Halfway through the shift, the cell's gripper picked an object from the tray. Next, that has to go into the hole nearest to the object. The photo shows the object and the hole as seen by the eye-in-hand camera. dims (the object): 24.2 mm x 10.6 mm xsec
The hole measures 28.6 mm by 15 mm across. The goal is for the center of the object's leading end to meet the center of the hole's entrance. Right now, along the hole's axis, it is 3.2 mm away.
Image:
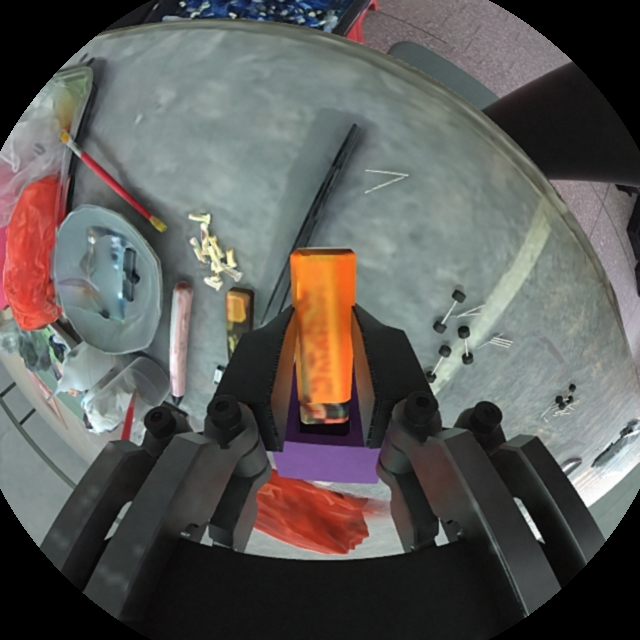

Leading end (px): (324,419)
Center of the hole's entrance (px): (323,423)
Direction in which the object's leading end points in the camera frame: [0.01, 0.94, 0.35]
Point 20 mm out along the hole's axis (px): (322,396)
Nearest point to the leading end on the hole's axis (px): (323,419)
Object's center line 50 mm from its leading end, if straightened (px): (324,333)
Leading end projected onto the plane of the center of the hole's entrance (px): (324,422)

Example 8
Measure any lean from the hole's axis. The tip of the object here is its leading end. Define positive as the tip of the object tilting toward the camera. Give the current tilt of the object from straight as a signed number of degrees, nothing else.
6

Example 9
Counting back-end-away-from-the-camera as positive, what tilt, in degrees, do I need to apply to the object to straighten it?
-6 degrees

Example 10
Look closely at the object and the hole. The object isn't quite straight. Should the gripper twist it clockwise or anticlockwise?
clockwise

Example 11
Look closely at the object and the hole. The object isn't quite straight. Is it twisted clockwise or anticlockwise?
anticlockwise
